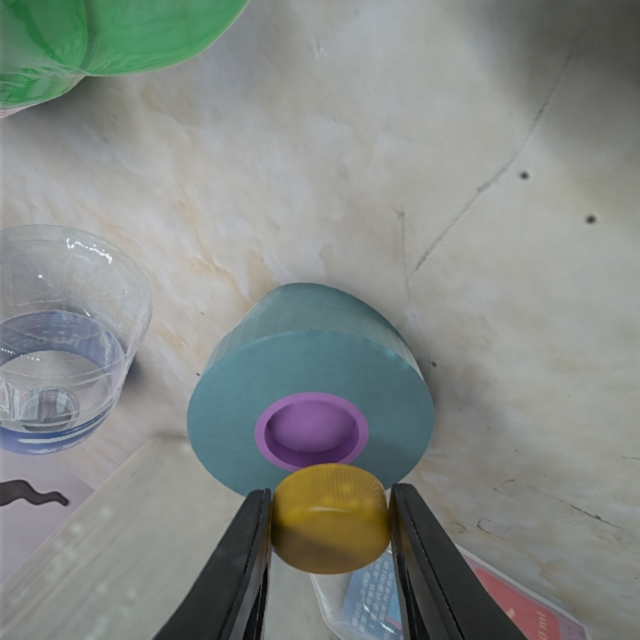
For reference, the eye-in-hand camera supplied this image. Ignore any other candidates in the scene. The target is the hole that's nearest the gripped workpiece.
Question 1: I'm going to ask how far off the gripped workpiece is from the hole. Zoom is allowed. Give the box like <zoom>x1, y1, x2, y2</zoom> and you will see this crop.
<zoom>220, 360, 440, 580</zoom>
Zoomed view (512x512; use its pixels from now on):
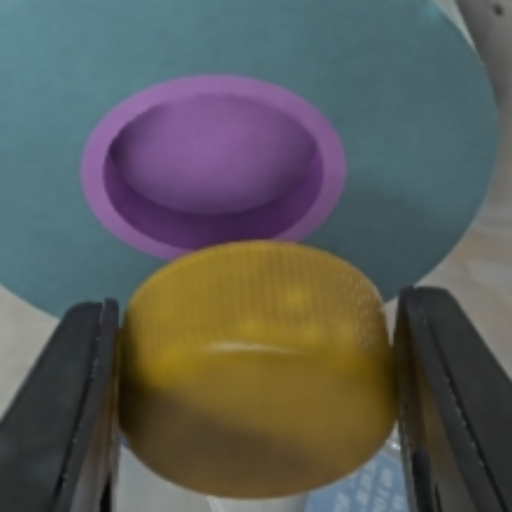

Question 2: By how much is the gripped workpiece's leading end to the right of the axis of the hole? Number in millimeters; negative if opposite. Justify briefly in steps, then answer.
Leading end at [254, 329], hole at [213, 177]
Gap along the axis ≈ 24.5 mm
Pushed straight in, it lands at [245, 165]
Its miss has a component of 31.8 px to the right
Scale that way ≈ 7.19 px/mm
Offset = 31.8 / 7.19 = 4.4 mm
Answer: 4.4

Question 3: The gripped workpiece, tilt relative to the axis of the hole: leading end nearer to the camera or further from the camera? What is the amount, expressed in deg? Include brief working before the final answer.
Leading end at [254, 329]
10 mm back along its center line: [259, 419]
If it were straight, that would be at [258, 419]
The difference has a component of 0.3 px nearer to the camera
At about 5.58 px/mm, that's 0.3 / 5.58 = 0.1 mm
Its tail end leans asin(0.1 / 10) = 1° that way, so its leading end points further from the camera
Answer: further, 1°

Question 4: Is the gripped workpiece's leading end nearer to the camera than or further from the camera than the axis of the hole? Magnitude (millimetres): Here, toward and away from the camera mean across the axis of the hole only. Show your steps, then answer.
Leading end at [254, 329], hole at [213, 177]
Gap along the axis ≈ 24.5 mm
Pushed straight in, it lands at [245, 165]
Its miss has a component of 10.8 px nearer to the camera
Scale that way ≈ 5.16 px/mm
Offset = 10.8 / 5.16 = 2.1 mm
Answer: nearer, 2.1 mm

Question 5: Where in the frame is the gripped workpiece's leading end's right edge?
[385, 323]

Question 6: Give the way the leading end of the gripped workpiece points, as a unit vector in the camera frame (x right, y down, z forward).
[-0.03, -0.48, 0.87]

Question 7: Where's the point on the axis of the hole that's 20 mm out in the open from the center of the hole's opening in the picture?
[215, 306]

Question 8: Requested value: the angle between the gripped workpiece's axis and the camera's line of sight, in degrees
56°
